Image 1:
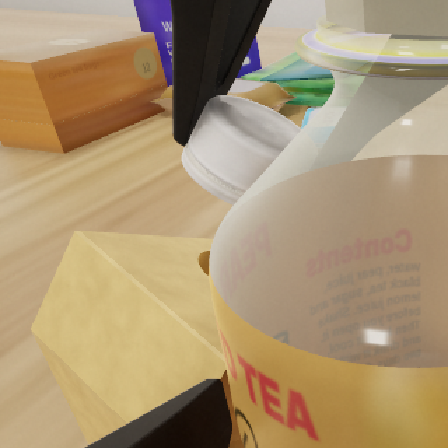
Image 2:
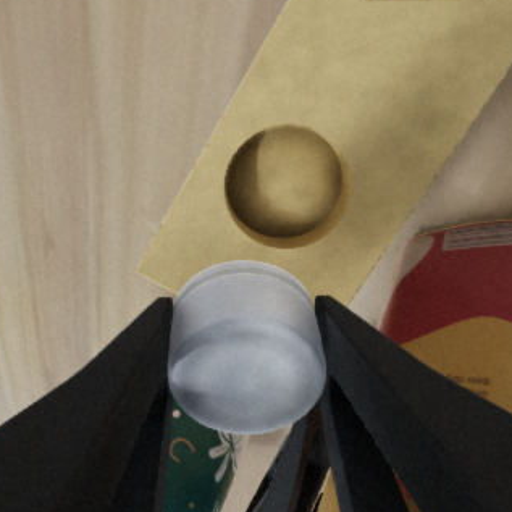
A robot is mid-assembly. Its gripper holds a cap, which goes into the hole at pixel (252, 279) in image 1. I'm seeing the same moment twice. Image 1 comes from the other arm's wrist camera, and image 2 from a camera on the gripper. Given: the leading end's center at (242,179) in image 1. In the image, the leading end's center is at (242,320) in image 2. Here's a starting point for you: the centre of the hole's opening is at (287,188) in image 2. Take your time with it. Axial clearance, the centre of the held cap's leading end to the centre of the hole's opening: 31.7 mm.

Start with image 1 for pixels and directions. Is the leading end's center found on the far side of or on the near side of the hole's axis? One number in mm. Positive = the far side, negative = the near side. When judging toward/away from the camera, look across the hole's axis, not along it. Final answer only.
-20.5
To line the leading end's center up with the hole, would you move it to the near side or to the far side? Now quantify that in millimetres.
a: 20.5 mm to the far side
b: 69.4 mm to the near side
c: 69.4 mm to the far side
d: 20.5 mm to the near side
a
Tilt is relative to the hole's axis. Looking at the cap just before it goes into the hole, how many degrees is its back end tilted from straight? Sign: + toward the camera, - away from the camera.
+13°
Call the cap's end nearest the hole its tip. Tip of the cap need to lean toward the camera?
Yes
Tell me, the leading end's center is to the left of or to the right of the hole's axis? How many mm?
Left, 14.9 mm
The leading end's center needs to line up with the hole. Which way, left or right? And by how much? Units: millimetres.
Right, 14.9 mm
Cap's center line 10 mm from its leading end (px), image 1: (257,146)
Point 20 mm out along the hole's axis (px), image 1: (281,225)
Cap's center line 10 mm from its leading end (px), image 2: (245,356)
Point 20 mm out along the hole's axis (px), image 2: (298,205)
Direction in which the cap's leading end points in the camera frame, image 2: [0.02, -0.40, 0.92]
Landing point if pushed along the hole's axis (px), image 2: (239,265)
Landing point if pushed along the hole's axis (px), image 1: (190,281)
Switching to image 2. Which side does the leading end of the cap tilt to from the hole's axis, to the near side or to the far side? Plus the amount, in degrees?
Near side, 13°
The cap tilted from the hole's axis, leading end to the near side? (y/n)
Yes
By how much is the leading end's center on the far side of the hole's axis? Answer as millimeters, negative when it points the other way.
17.7
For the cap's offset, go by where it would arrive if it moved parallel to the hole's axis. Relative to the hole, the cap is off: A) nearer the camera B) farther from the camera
B
